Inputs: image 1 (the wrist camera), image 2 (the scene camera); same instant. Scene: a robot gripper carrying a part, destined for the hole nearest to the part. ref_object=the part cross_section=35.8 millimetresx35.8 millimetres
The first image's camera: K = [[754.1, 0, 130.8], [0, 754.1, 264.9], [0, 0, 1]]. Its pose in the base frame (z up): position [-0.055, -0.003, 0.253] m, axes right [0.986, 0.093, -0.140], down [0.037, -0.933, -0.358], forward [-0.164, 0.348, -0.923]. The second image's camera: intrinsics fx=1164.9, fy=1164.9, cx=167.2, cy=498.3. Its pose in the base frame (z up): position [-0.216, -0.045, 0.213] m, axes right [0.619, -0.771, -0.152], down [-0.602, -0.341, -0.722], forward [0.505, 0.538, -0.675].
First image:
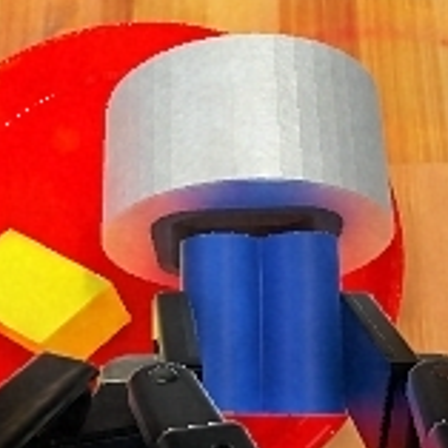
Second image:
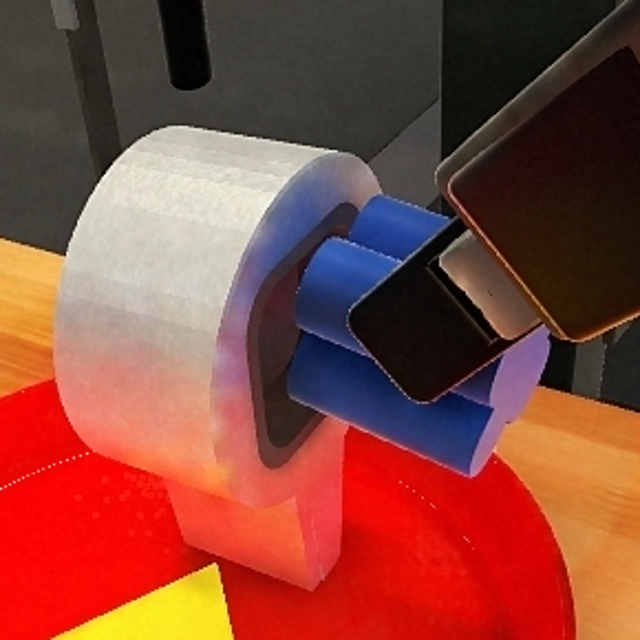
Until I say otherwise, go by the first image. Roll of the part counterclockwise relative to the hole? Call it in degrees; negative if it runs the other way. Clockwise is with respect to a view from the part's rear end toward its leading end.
-1

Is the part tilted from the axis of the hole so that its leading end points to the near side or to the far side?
near side

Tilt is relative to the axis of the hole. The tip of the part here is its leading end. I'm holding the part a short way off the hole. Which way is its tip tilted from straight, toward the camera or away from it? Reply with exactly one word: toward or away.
toward

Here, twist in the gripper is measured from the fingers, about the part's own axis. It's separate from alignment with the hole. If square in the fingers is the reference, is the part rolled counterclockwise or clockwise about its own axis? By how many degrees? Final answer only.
counterclockwise, 6°
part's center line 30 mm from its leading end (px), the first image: (259, 375)
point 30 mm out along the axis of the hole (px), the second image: (449, 373)

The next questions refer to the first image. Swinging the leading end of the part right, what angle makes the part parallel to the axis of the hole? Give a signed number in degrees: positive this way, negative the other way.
-1

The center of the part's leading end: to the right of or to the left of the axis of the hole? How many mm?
right, 2.9 mm

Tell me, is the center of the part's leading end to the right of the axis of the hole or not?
yes

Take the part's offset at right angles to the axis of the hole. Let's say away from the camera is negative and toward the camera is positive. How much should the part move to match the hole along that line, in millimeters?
-9.1 mm

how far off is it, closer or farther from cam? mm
closer, 9.1 mm
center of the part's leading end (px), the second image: (336, 298)
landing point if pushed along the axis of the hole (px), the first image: (255, 232)
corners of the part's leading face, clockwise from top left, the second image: (298, 266), (391, 177), (367, 324), (282, 415)
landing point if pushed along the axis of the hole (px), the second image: (315, 293)
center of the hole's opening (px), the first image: (244, 246)
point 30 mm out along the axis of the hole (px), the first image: (249, 361)
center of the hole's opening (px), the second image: (311, 337)
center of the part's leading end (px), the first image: (256, 250)
